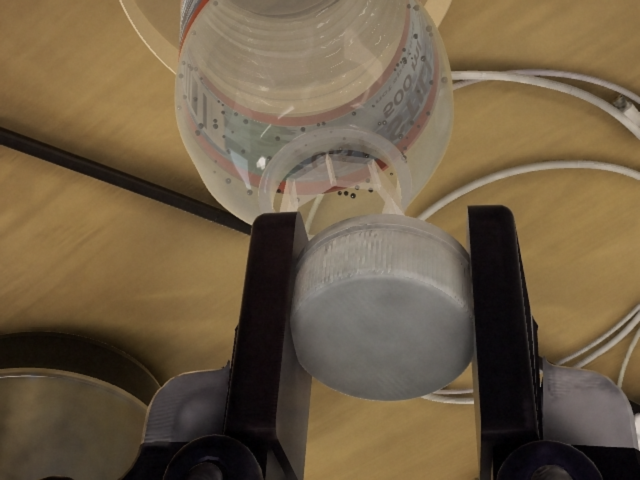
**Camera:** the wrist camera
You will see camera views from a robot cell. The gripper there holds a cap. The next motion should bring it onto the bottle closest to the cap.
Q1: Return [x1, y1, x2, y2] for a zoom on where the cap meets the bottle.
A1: [170, 40, 540, 410]
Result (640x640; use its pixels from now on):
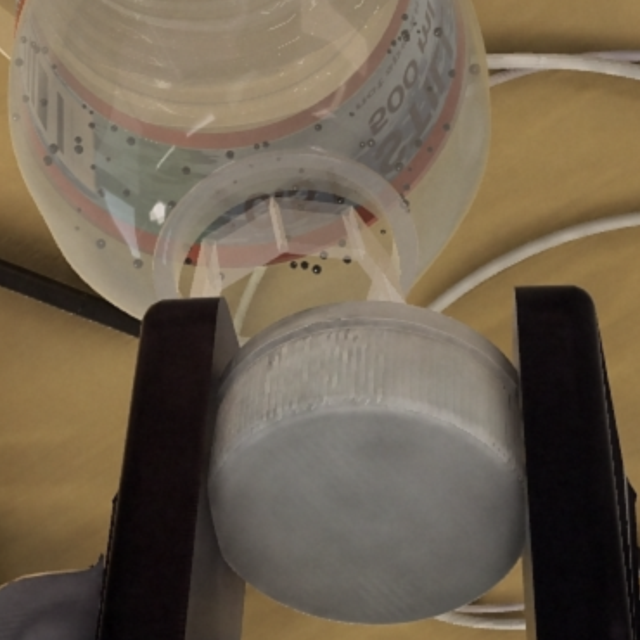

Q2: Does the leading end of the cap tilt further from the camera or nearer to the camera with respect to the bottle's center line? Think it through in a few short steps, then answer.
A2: If it were straight, the cap would be seen about 45° from end-on
It's seen about 43° from end-on
Its rear end leans 45 - 43 = 2° nearer to the camera, so its leading end points further from the camera
Final answer: further

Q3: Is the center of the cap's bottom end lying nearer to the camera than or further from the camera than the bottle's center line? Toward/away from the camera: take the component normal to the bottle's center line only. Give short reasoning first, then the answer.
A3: Leading end at x=370, y=425, bottle at x=299, y=327
Gap along the axis ≈ 24.7 mm
Pushed straight on, it lands at x=327, y=264
Its miss has a component of 55.0 px nearer to the camera
Scale that way ≈ 7.37 px/mm
Offset = 55.0 / 7.37 = 7.5 mm
Final answer: nearer

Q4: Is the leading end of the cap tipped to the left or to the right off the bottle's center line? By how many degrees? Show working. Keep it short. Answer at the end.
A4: Leading end at x=370, y=425
10 mm back along its center line: x=366, y=506
If it were straight, that would be at x=391, y=506
The difference has a component of 24.4 px to the left
At about 11.92 px/mm, that's 24.4 / 11.92 = 2.0 mm
Its rear end leans asin(2.0 / 10) = 12° that way, so its leading end points to the right
Final answer: right, 12°
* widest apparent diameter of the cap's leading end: 321 px
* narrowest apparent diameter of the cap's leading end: 235 px
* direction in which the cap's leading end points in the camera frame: [0.10, -0.63, 0.77]
